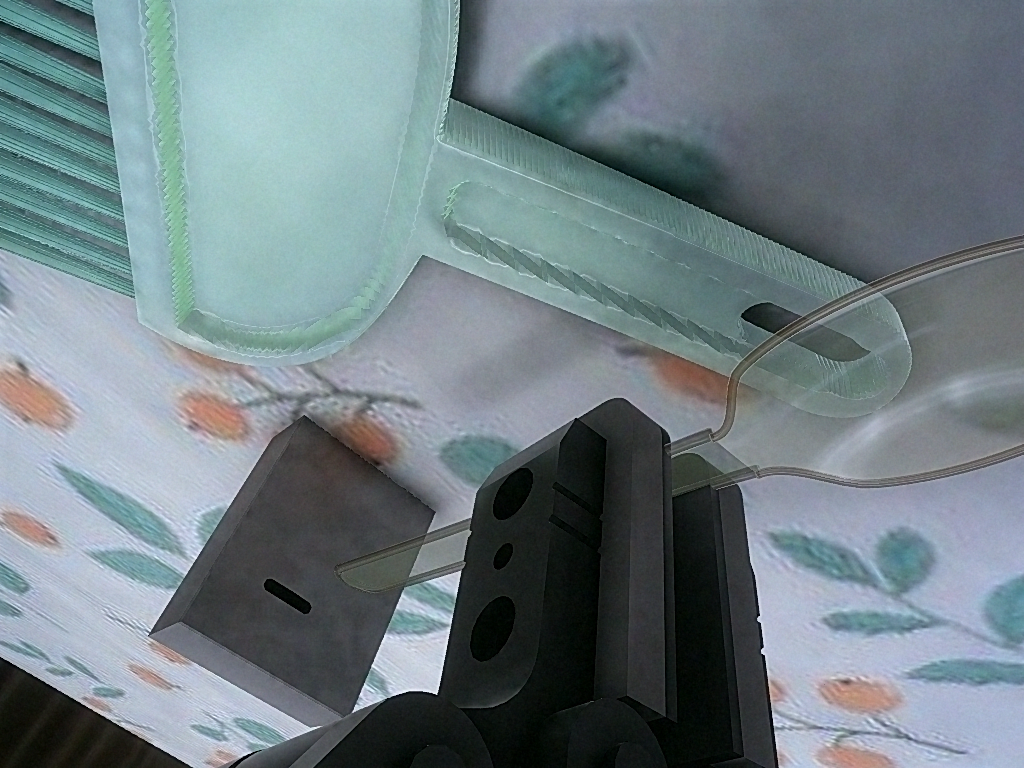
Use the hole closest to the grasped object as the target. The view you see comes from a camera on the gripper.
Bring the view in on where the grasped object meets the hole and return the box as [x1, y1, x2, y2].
[270, 470, 550, 750]
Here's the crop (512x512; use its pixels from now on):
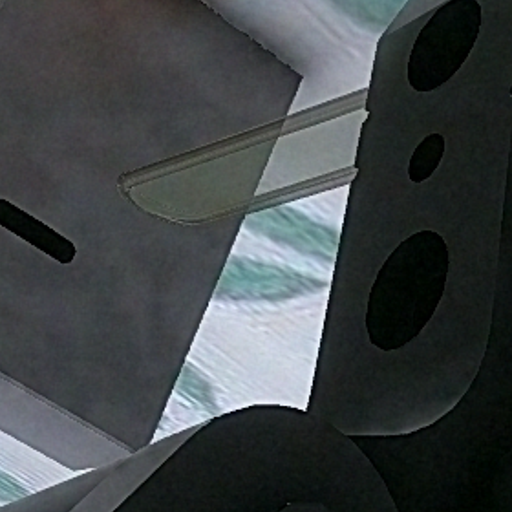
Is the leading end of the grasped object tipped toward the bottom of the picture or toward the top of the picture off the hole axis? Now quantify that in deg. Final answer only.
up, 1 degree
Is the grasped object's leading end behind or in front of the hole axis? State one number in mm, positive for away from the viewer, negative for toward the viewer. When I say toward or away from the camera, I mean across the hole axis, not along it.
-1.6
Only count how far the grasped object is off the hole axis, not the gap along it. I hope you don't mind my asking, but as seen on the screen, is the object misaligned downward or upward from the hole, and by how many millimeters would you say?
Downward, 2.1 mm
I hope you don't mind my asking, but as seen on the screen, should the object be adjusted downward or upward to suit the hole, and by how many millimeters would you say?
Upward, 2.1 mm
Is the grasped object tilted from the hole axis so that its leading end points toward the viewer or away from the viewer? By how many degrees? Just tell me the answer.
0 degrees
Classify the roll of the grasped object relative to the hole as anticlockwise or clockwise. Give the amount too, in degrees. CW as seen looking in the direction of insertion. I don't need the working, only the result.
anticlockwise, 6 degrees
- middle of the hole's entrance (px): (33, 230)
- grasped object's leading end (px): (143, 207)
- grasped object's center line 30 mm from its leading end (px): (316, 145)
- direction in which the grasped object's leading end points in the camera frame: [-0.65, 0.35, 0.68]
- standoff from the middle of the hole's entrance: 26.4 mm
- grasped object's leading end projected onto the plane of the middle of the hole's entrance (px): (26, 252)
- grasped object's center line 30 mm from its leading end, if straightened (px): (316, 140)
